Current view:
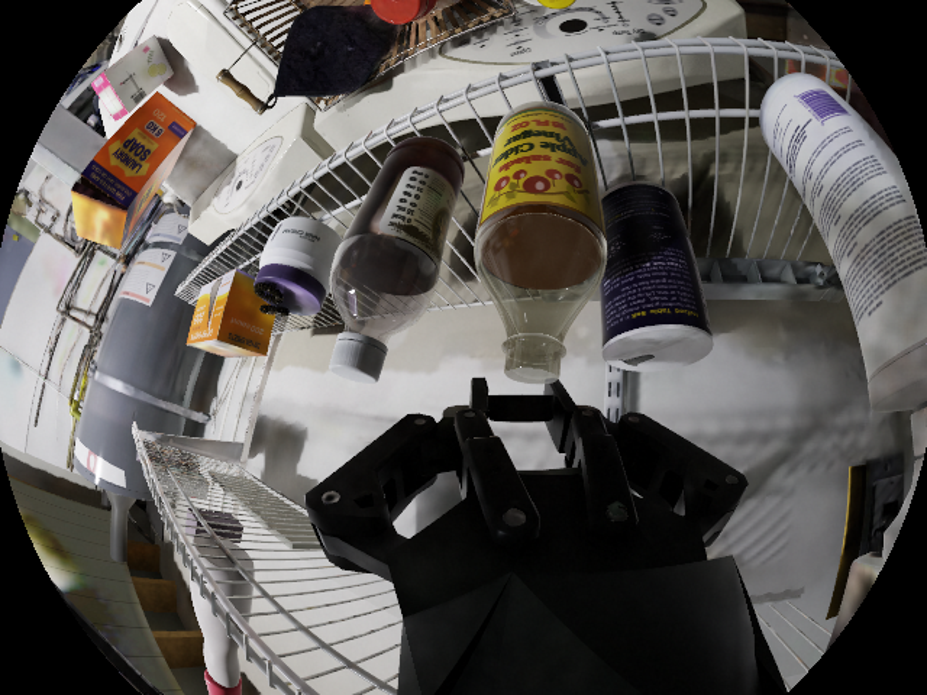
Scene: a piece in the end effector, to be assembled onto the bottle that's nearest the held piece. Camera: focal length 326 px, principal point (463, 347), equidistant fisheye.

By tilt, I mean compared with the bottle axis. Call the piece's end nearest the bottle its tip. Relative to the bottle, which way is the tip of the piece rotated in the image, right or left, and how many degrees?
Left, 6.3 degrees

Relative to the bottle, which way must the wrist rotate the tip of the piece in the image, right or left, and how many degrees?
Right, 6.3 degrees

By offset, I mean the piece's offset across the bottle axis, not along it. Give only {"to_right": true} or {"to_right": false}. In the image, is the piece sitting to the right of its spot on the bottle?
{"to_right": false}

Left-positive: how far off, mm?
4 mm

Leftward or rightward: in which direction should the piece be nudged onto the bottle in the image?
Rightward

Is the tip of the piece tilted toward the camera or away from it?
toward

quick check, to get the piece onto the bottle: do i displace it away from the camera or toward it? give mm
toward the camera, 10 mm

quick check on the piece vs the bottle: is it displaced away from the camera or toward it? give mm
away from the camera, 10 mm

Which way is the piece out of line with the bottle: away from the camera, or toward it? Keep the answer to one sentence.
It is out of line away from the camera.
